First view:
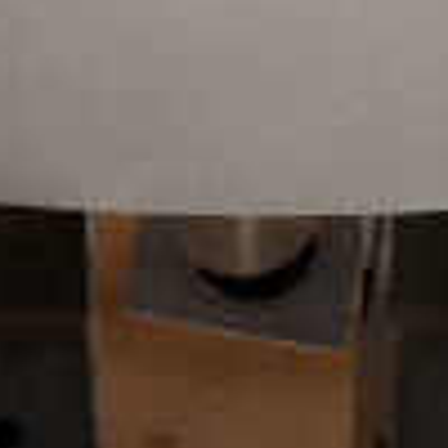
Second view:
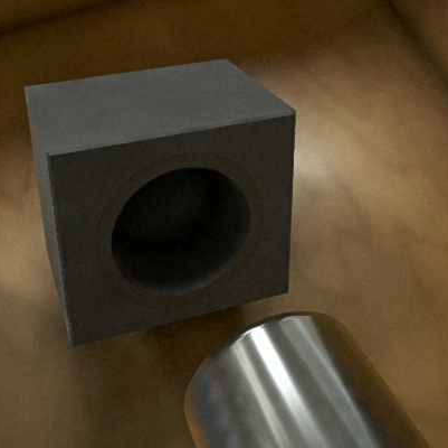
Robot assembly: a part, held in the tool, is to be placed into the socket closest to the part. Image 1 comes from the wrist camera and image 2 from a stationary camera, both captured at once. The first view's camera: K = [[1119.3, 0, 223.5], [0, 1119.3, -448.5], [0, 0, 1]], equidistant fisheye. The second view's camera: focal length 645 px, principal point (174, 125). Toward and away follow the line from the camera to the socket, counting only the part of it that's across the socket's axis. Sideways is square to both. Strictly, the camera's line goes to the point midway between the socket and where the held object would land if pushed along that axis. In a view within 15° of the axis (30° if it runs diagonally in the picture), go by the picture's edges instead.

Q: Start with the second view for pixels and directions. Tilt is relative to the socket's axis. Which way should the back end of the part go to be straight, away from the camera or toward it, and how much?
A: Toward the camera, 9.7 degrees.

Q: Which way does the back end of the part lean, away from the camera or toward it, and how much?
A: Away from the camera, 9.7 degrees.

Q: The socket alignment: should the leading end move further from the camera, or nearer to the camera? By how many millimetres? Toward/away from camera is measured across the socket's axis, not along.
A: 4.1 mm nearer
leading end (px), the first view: (241, 208)
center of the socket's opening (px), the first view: (250, 238)
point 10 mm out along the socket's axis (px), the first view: (249, 236)
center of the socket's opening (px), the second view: (183, 234)
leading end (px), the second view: (265, 370)
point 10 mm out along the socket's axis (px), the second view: (202, 264)
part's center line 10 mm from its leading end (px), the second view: (299, 433)
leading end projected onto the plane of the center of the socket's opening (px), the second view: (191, 250)
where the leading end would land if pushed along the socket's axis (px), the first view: (247, 219)
